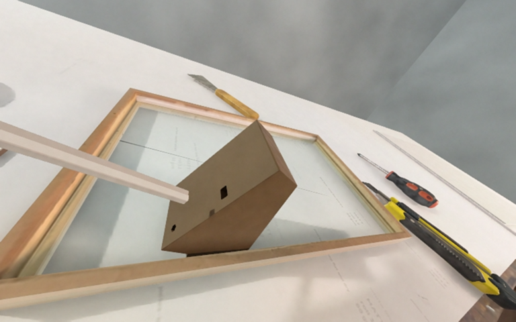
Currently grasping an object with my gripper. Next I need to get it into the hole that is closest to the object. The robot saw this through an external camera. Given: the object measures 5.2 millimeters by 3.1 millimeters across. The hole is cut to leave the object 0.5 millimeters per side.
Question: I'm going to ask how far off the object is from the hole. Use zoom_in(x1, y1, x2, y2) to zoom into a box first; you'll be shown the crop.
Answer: zoom_in(140, 150, 240, 250)
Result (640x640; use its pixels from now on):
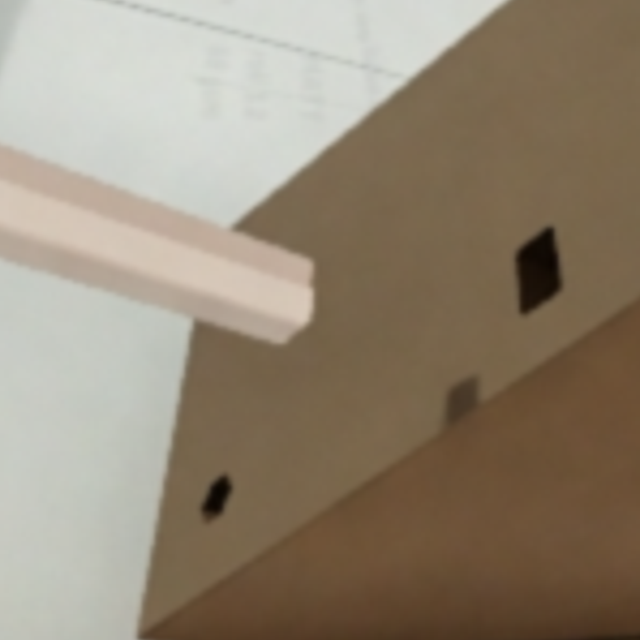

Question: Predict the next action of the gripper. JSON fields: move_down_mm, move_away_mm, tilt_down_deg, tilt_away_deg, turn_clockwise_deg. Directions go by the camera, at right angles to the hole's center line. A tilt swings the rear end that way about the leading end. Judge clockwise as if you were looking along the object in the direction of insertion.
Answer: {"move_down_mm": -8.4, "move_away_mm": -2.1, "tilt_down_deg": -3, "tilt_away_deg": -2, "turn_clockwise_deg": -3}

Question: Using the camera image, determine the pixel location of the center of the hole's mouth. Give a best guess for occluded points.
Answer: [537, 269]

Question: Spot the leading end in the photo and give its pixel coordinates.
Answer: [299, 302]

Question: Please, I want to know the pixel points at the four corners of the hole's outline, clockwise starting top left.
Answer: [515, 251], [554, 222], [562, 290], [520, 319]

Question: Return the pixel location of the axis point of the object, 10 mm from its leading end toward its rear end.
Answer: [145, 249]

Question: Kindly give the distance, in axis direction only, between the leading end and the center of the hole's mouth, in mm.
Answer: 14.4

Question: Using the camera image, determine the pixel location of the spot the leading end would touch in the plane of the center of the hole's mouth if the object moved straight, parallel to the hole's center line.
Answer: [469, 369]
